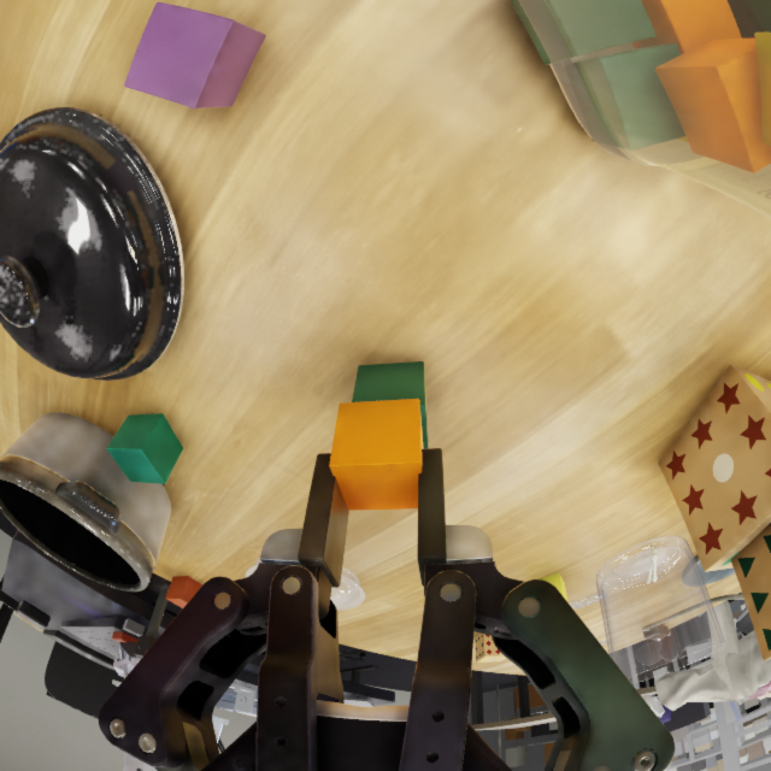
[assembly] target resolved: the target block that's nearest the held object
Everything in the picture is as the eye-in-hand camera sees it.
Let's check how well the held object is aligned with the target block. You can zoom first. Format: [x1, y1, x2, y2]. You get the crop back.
[280, 350, 440, 510]
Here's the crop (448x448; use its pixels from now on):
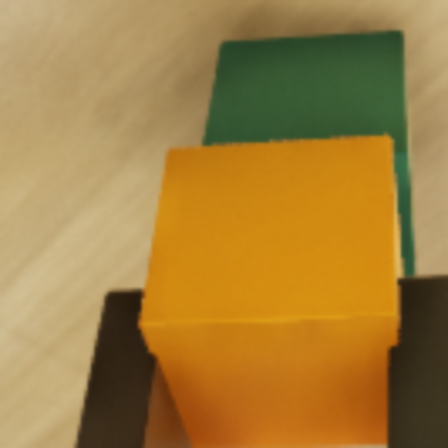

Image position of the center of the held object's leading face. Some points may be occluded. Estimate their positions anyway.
[291, 214]

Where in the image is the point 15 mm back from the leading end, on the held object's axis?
[285, 313]

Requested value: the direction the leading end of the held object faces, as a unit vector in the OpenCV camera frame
[0.04, -0.68, 0.73]

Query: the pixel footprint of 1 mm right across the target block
7.9

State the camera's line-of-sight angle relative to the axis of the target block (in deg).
45.2

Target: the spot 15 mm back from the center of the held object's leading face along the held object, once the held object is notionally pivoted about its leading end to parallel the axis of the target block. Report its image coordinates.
[283, 306]

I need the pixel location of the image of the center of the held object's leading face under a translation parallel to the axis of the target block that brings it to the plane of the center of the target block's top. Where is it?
[291, 205]

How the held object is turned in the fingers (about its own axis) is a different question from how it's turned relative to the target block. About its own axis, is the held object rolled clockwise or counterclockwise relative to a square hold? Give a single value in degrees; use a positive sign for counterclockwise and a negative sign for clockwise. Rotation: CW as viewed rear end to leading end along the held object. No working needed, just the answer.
-0.1

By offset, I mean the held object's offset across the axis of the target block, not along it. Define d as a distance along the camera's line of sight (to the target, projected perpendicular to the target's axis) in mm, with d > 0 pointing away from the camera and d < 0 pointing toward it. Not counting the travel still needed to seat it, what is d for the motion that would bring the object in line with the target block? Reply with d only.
4

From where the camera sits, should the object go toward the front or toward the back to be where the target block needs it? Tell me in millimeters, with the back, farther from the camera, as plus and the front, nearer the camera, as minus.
+4 mm

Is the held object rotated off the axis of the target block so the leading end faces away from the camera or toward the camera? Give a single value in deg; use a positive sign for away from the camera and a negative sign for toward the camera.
-4.7

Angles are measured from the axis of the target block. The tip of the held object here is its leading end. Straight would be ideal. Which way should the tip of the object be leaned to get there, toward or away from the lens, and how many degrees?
Away from the lens, 4.7°

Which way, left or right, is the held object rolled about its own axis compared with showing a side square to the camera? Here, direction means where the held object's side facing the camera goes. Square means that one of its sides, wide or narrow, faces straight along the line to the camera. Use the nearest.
left

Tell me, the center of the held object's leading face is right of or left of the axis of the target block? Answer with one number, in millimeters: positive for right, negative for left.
-3
